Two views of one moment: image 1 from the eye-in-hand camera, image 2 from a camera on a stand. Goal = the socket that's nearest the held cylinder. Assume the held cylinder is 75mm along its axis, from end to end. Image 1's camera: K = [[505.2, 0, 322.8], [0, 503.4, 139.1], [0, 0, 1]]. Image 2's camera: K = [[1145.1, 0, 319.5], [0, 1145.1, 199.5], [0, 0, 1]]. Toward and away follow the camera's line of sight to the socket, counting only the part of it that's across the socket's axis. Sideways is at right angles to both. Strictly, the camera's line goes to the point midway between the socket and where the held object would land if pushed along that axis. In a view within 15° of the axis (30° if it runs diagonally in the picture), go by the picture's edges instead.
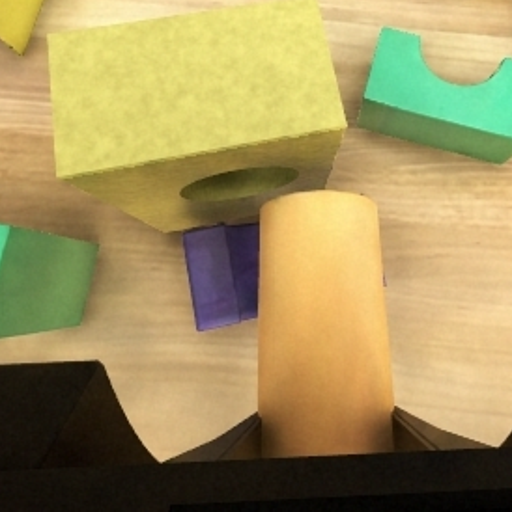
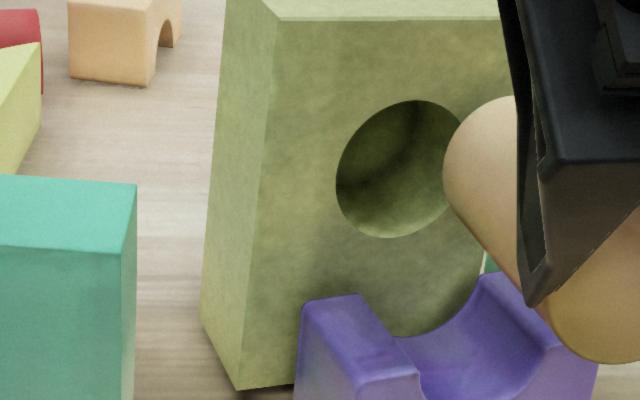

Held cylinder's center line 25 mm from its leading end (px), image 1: (320, 286)
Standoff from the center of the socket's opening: 14.3 mm
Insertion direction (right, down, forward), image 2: [-0.36, -0.46, 0.81]
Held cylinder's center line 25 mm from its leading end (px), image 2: (541, 197)
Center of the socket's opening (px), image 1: (240, 185)
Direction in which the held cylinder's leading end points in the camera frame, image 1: [-0.03, -0.91, 0.41]

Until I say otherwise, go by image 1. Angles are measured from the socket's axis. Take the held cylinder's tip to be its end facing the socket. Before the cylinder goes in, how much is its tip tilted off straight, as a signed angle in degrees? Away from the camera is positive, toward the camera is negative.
+7°

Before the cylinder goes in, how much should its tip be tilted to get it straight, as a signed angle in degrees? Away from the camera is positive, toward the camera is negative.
-7°

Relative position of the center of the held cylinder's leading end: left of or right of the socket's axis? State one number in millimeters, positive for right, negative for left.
24.2

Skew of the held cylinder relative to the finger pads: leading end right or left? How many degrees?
1 degree right
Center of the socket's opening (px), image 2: (403, 171)
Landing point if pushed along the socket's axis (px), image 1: (309, 167)

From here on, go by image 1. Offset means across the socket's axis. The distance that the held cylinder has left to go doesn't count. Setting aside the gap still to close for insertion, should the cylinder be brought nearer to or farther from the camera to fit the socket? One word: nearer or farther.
farther

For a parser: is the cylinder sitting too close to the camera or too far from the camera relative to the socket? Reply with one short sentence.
It is too close to the camera.
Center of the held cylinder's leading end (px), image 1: (318, 208)
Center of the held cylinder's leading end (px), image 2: (507, 165)
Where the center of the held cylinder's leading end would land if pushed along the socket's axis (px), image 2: (483, 143)
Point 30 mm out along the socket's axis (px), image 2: (451, 222)

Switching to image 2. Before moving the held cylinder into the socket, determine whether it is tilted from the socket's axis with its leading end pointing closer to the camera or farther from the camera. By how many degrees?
13 degrees farther

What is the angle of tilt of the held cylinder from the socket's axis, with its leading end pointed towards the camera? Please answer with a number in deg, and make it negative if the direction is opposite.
-13
